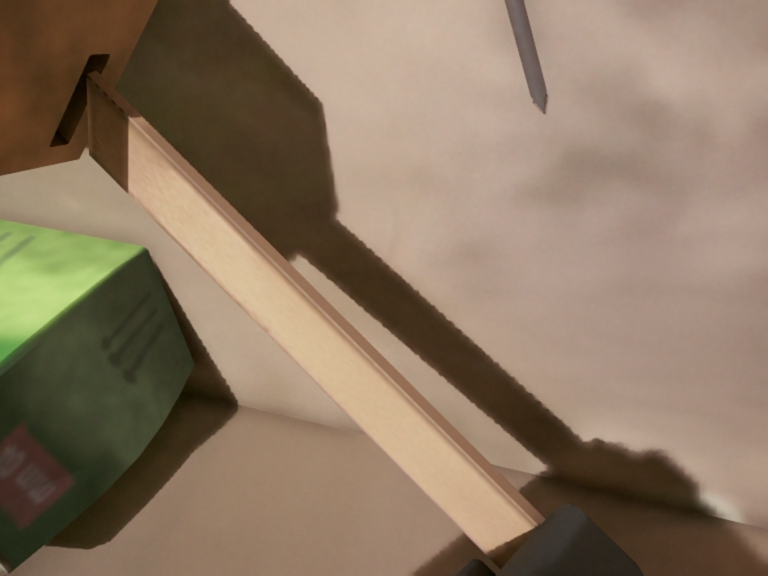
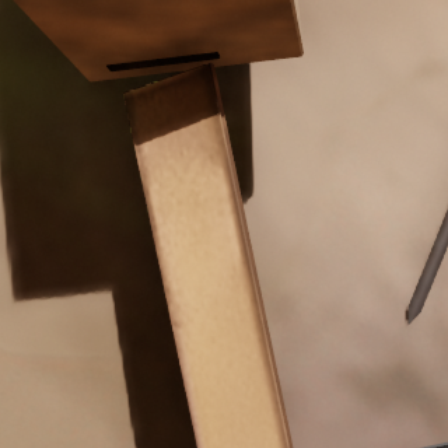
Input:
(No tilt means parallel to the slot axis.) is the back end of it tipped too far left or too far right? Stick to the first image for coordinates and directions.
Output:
right

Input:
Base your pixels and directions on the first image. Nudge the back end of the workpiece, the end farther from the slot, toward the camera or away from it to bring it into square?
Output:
Away from it

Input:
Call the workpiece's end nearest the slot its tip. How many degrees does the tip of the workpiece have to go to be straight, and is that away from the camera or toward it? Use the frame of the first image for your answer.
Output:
4°, toward the camera

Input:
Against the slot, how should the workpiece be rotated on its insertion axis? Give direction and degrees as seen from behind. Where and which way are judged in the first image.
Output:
Clockwise 20°
